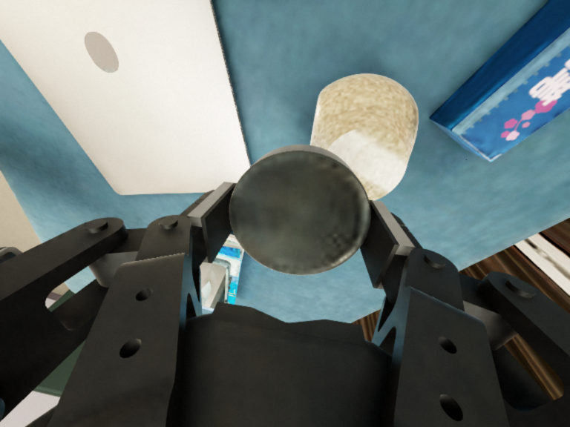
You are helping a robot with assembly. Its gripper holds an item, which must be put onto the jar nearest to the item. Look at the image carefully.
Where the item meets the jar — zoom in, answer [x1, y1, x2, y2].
[200, 30, 480, 310]
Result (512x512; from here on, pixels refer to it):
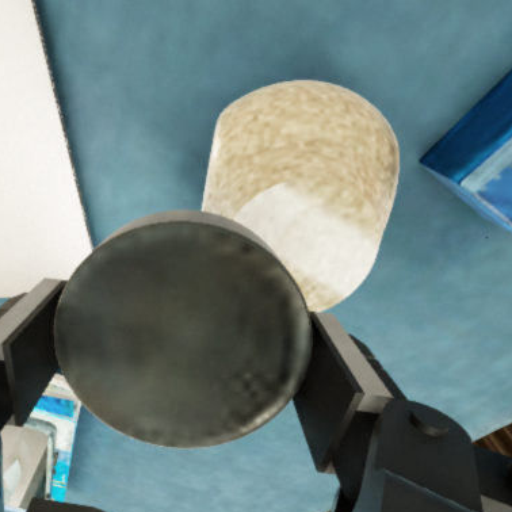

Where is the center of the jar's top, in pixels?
(294, 257)

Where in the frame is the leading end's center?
(180, 324)

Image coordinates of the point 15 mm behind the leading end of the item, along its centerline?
(178, 348)

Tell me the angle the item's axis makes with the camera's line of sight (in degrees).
26°

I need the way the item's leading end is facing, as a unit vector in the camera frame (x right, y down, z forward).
[0.11, -0.47, 0.88]

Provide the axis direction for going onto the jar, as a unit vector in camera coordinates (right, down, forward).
[0.14, -0.61, 0.78]

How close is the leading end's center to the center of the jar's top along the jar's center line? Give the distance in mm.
37.4 mm

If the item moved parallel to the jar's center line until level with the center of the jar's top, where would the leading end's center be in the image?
(189, 267)

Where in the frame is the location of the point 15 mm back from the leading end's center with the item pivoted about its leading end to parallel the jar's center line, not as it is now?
(176, 356)

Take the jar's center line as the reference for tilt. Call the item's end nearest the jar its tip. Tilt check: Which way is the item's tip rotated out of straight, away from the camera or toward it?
The tip is rotated 9° away from the camera.

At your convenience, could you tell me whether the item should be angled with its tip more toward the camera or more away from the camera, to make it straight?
Toward

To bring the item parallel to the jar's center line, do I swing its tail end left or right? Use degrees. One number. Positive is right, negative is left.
-4
